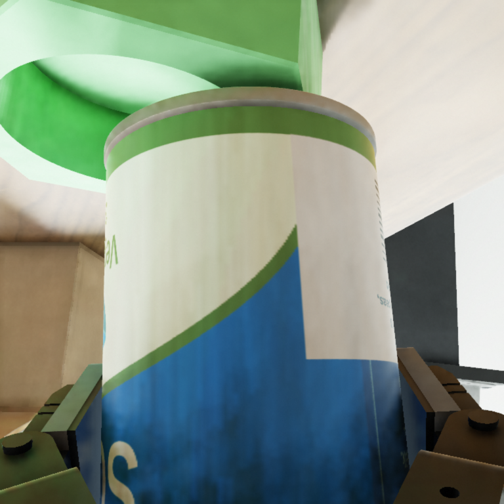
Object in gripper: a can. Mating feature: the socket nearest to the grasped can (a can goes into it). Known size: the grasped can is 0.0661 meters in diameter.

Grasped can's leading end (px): [240, 156]
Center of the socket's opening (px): [133, 135]
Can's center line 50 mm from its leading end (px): [250, 359]
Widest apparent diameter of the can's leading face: 271 px
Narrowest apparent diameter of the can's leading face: 116 px
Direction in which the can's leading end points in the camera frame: [-0.05, -0.96, 0.27]
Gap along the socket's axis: 4.5 mm
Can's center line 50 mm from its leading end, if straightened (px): [224, 358]
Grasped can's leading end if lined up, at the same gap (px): [131, 151]
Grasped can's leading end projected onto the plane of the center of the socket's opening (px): [242, 140]
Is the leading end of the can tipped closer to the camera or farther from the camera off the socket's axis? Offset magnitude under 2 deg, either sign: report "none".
none
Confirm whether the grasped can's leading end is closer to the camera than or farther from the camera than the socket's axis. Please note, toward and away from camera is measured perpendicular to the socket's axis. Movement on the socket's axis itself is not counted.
Closer
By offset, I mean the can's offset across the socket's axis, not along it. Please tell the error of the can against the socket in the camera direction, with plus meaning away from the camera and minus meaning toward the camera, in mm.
-5.0 mm
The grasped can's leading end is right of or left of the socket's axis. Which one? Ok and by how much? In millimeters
Right, 27.2 mm
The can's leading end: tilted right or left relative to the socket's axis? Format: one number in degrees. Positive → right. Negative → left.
-6.7
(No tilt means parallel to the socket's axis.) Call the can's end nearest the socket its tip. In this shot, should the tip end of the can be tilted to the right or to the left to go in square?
It should be tilted to the right.
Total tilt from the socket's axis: 6.8 deg
